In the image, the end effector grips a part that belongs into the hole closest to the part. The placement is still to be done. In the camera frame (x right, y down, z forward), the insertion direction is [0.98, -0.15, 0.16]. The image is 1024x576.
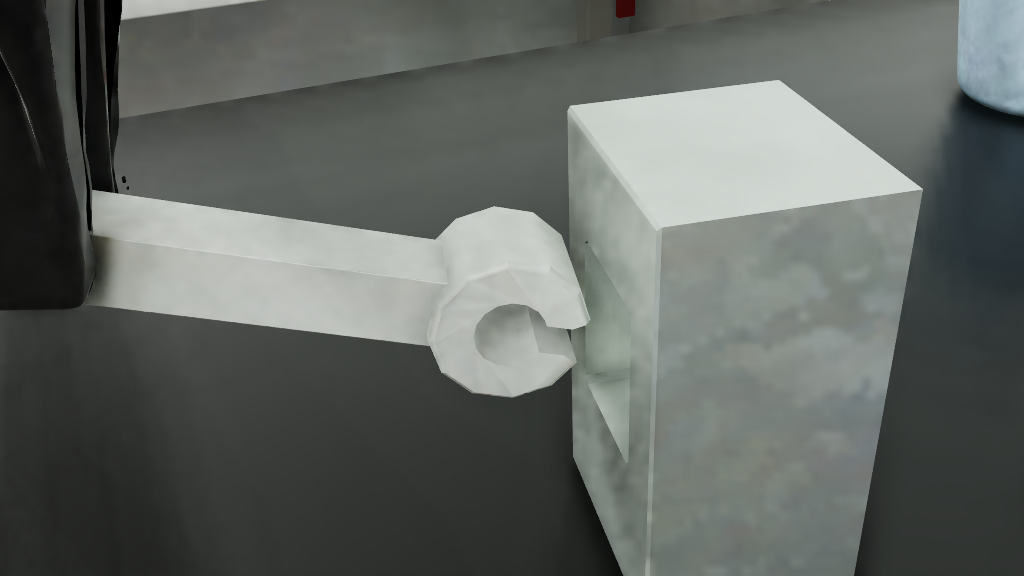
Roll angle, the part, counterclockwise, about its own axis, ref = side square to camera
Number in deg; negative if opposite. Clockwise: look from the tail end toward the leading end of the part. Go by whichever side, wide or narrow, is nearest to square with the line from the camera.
-30
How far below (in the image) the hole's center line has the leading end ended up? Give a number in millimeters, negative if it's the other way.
-7
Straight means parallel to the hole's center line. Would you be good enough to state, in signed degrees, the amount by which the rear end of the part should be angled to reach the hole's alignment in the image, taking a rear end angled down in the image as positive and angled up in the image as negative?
+16°
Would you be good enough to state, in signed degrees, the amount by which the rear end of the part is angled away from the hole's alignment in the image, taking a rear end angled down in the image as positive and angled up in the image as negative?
-16°
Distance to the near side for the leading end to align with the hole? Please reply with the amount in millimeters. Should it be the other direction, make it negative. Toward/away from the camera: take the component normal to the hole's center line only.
-4
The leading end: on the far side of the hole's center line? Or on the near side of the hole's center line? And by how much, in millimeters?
4 mm to the near side
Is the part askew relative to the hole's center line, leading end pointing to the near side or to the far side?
Far side
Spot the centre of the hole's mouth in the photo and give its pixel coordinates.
[606, 350]
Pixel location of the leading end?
[573, 311]
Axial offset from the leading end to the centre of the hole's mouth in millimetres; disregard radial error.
5 mm
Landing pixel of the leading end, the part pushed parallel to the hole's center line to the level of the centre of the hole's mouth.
[604, 306]
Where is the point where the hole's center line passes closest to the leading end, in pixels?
[575, 355]
